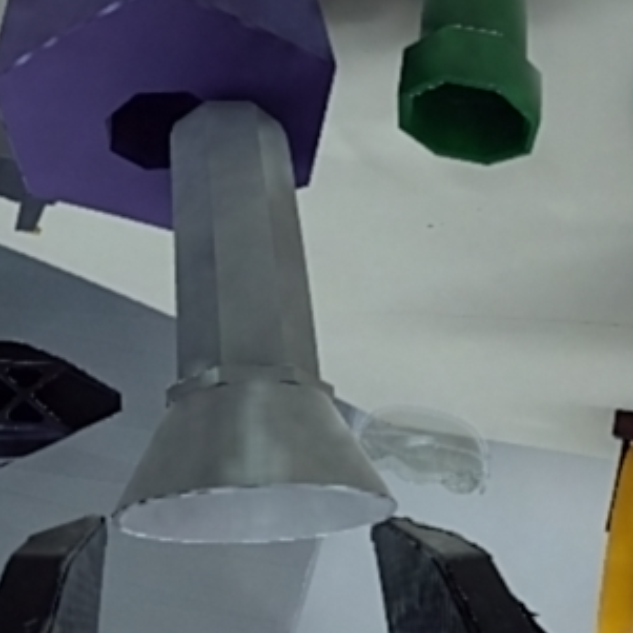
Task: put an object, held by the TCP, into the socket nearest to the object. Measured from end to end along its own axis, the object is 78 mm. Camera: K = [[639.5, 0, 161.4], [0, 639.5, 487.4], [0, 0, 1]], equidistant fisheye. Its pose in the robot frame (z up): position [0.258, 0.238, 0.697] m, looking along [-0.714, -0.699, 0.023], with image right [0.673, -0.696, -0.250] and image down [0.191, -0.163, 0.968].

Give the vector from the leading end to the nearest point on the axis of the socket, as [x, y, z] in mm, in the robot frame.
[-8.1, 8.6, 3.2]
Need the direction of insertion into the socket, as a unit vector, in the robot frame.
[-0.34, 0.02, -0.94]
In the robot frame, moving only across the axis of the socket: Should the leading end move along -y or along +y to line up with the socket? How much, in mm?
+y, 8.6 mm
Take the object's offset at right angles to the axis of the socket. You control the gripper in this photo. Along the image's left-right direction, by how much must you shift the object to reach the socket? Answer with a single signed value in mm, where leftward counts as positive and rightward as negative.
+12.2 mm
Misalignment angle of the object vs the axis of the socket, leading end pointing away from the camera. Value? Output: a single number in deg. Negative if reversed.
1
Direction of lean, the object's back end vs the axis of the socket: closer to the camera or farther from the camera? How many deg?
Closer, 1°
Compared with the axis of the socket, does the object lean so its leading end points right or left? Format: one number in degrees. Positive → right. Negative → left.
0
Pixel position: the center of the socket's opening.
[165, 132]
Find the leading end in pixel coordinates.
[226, 136]
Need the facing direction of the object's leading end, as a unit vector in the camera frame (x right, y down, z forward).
[-0.01, -0.97, 0.24]
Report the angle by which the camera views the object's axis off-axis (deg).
45°
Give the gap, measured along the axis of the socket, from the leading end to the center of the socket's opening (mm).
0.6 mm
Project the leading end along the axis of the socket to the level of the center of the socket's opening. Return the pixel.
[226, 134]
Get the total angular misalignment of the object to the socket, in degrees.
2°
